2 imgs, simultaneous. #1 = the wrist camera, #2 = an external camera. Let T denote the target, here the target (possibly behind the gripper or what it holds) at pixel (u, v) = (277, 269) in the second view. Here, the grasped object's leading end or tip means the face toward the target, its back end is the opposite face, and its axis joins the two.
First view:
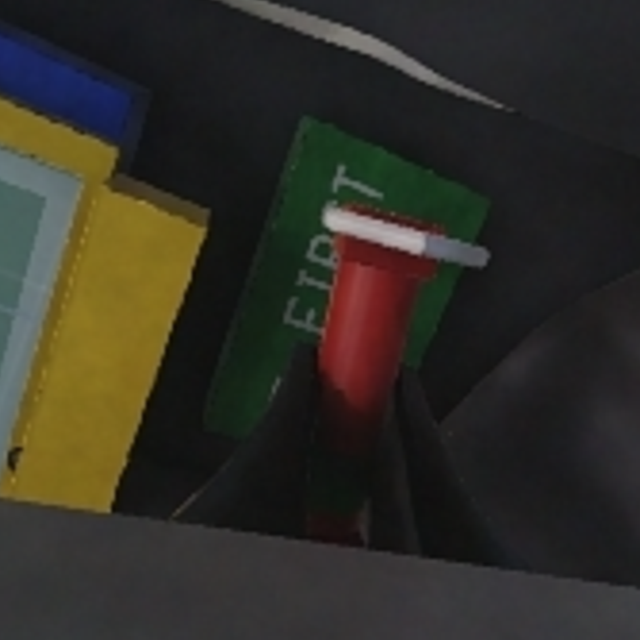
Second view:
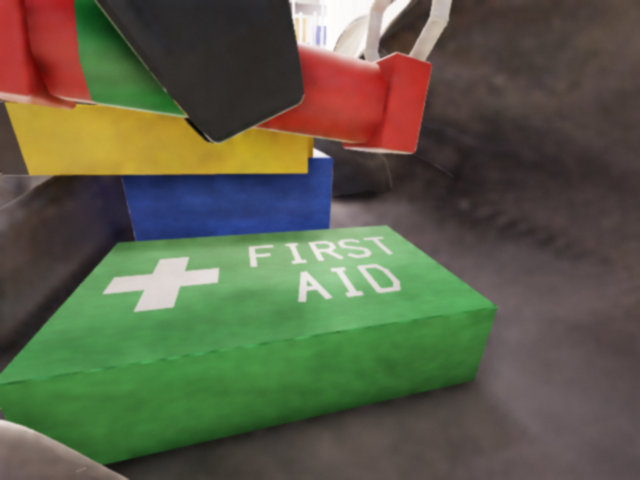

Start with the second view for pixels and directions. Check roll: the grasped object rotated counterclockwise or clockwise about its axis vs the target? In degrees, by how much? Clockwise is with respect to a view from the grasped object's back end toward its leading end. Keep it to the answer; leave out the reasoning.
counterclockwise, 7.8°
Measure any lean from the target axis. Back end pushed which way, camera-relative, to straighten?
Toward the camera.
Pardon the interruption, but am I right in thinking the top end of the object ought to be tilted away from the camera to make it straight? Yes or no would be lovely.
No
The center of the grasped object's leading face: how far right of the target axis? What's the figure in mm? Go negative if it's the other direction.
-8.4
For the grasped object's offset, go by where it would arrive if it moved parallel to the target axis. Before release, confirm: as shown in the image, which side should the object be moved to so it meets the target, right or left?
Right
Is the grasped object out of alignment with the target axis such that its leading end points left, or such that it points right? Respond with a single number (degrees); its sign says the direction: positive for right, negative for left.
-6.0
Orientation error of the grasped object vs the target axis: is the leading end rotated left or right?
left
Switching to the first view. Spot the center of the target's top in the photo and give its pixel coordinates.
(344, 317)
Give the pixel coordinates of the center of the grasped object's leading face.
(345, 386)
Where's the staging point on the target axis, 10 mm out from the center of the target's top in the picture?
(349, 328)
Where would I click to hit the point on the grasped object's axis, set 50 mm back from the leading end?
(368, 454)
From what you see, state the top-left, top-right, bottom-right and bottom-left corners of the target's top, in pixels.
(310, 114), (495, 199), (371, 475), (201, 430)
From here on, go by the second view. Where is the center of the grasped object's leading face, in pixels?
(237, 131)
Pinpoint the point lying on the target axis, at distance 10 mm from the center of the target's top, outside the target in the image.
(276, 236)
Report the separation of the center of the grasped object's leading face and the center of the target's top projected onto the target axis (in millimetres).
36.6 mm
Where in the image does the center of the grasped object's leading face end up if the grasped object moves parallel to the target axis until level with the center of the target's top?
(247, 268)
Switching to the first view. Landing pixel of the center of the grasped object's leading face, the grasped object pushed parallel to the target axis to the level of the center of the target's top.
(328, 339)
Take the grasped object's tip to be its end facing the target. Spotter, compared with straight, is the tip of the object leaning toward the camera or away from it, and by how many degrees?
Away from the camera, 8.7°
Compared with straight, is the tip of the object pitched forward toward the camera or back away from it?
The tip is pitched back away from the camera.
